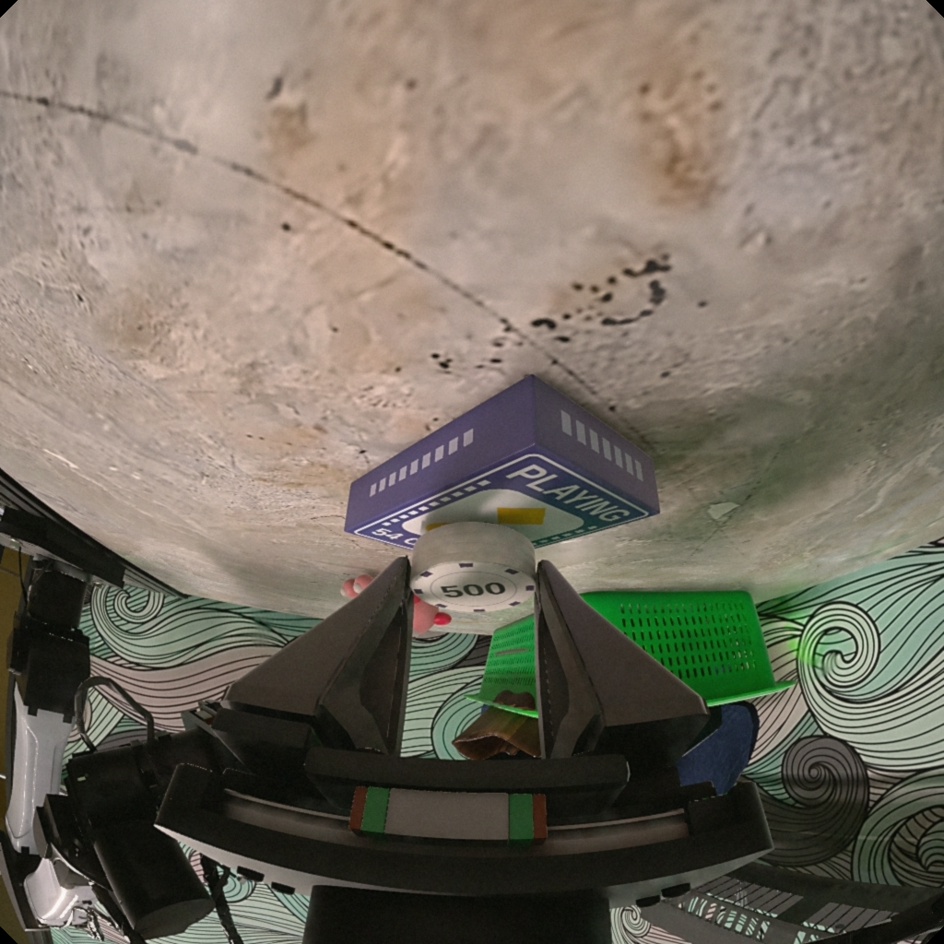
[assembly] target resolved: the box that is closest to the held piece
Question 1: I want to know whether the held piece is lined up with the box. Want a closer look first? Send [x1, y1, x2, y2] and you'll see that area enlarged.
[130, 190, 700, 760]
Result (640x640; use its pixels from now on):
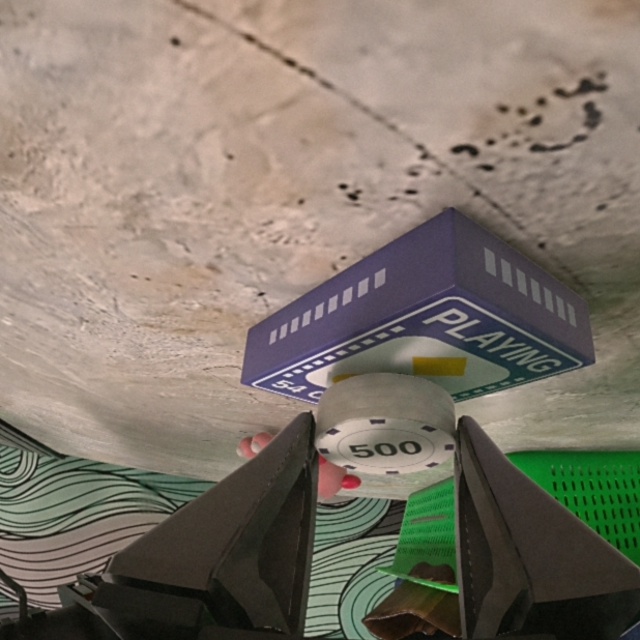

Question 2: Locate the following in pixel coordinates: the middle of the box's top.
[405, 377]

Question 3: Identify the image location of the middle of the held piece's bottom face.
[386, 408]

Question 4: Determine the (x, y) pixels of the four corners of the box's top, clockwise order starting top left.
[238, 384], [456, 284], [597, 364], [380, 422]

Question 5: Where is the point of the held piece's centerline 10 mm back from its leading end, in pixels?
[385, 439]

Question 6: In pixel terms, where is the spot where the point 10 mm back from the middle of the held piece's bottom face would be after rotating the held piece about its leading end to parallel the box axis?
[385, 441]

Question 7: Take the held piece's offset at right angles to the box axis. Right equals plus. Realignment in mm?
5.3 mm

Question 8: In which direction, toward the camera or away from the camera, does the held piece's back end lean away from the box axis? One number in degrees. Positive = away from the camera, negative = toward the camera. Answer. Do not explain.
-13

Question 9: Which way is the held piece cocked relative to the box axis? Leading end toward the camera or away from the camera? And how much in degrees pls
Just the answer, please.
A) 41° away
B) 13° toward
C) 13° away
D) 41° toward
C

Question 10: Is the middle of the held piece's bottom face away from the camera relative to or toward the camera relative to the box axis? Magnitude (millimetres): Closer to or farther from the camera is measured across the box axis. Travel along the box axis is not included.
away, 7.3 mm

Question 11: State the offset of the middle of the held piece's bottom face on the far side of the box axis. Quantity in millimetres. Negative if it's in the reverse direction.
+7.3
